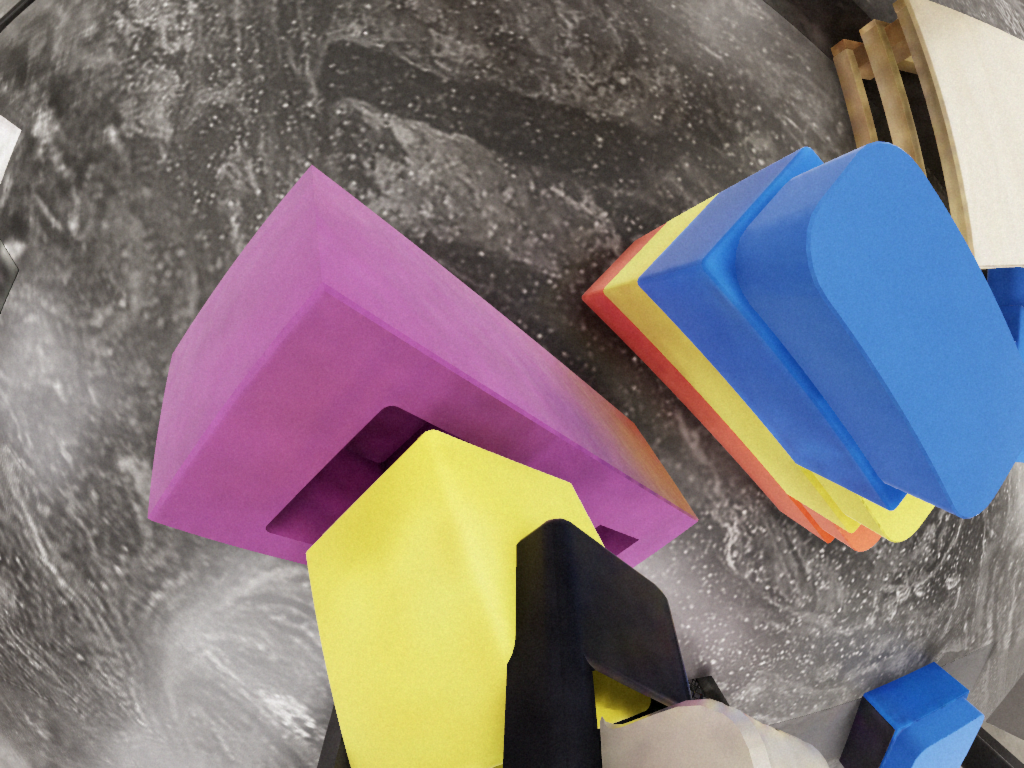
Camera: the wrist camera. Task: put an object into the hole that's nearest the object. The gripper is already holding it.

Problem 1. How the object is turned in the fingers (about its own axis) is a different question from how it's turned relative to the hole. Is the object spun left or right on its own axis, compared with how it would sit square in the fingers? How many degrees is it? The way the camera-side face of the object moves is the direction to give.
0°
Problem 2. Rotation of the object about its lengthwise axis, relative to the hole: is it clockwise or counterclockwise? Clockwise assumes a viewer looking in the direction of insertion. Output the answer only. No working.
Counterclockwise
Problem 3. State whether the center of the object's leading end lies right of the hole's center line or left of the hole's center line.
Right
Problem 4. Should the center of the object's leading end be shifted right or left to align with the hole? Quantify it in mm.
Left, 6 mm
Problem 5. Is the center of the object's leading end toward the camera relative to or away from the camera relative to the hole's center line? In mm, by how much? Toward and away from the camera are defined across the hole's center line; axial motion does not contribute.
Toward, 6 mm
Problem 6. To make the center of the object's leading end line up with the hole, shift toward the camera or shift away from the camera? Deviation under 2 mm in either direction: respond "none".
Away
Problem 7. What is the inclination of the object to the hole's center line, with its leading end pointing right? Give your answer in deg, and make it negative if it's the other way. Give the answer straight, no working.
0
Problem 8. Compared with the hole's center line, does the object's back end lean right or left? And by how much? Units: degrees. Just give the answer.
0°
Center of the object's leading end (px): (441, 520)
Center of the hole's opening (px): (400, 503)
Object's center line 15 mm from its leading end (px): (471, 607)
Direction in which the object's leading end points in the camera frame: [-0.35, -0.66, 0.66]
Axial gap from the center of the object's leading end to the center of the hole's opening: 9 mm
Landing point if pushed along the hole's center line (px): (427, 476)
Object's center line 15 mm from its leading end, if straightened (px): (472, 606)
